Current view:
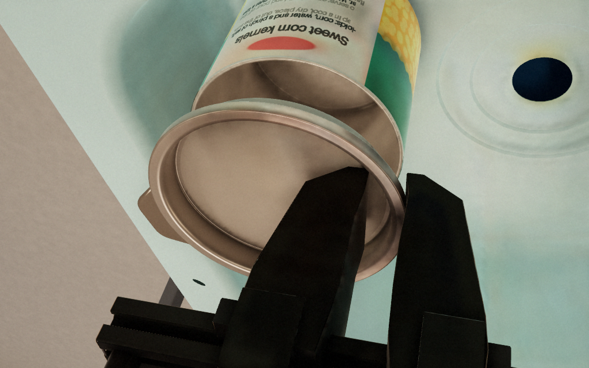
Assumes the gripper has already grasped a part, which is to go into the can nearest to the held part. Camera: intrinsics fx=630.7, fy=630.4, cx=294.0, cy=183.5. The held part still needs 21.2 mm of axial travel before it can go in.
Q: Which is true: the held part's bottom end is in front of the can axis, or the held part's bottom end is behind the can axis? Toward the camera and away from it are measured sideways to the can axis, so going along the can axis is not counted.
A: in front

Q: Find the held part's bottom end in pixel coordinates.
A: (282, 184)

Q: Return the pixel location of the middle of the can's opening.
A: (293, 147)

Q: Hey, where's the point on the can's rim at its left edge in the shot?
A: (194, 114)

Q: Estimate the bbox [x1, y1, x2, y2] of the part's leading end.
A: [175, 97, 395, 253]

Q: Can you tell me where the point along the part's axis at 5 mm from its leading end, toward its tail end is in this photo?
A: (277, 199)

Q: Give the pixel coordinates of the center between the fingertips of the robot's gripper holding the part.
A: (388, 203)

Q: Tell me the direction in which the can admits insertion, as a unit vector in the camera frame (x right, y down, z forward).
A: [0.22, -0.71, 0.67]

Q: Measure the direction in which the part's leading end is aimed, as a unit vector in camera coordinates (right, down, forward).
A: [0.23, -0.72, 0.66]

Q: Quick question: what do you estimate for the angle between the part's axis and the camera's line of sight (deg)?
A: 49.4 degrees

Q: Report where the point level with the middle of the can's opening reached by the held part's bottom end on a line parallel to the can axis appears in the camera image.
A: (301, 127)

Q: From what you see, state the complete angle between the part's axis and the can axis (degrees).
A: 0.8 degrees
